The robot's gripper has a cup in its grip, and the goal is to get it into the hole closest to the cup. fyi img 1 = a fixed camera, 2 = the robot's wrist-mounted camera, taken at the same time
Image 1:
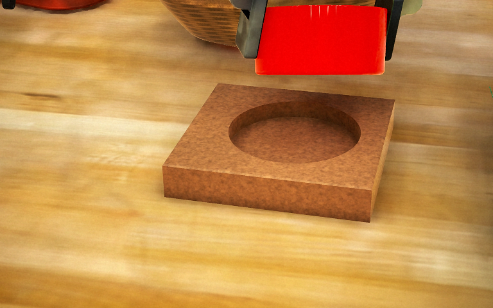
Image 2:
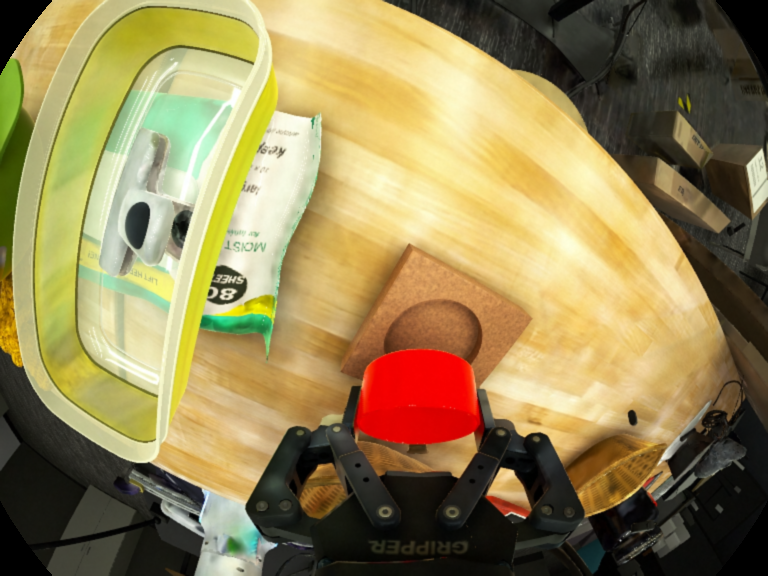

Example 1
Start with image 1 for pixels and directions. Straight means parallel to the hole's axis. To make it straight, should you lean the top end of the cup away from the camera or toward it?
toward

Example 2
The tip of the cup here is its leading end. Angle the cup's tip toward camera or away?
away

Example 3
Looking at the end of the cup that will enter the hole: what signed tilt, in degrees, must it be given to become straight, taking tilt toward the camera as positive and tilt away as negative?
-24.1°

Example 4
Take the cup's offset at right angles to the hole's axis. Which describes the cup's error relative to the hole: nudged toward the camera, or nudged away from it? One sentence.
It's nudged away from the camera.

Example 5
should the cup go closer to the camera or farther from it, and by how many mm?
closer to the camera, 9.1 mm

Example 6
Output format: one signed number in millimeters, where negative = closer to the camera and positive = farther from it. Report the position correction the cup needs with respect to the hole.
-9.1

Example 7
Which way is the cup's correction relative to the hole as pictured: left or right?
Left

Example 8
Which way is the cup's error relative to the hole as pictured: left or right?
Right
